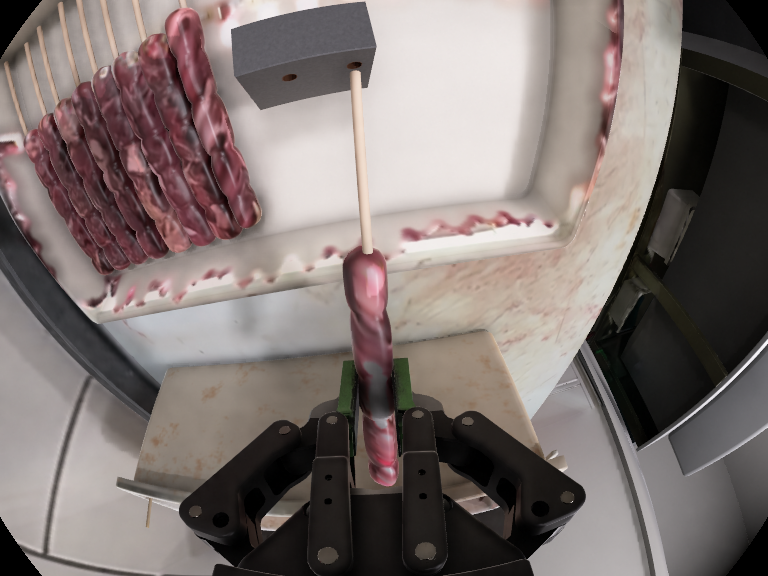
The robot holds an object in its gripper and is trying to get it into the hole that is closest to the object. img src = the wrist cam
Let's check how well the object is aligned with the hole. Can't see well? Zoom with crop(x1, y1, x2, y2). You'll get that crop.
crop(320, 30, 420, 130)
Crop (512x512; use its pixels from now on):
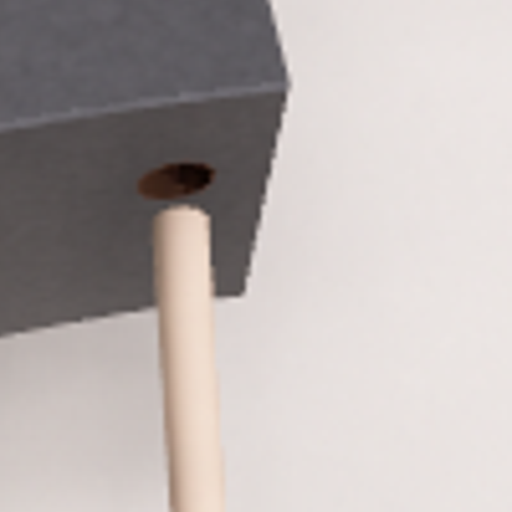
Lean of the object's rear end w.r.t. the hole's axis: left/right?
Left
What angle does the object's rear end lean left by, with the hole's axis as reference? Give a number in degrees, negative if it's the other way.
7
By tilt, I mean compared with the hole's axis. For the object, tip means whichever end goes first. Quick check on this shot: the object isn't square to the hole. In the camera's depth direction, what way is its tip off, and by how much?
Toward the camera, 5°
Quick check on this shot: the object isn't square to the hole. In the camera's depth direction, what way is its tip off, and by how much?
Toward the camera, 5°
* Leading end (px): (179, 214)
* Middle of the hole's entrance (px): (176, 181)
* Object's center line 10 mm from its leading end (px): (186, 333)
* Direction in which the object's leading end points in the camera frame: [-0.06, -0.94, -0.33]
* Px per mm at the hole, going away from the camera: 5.7
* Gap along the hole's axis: 3.1 mm
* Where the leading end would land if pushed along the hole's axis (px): (171, 181)
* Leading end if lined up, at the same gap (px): (183, 214)
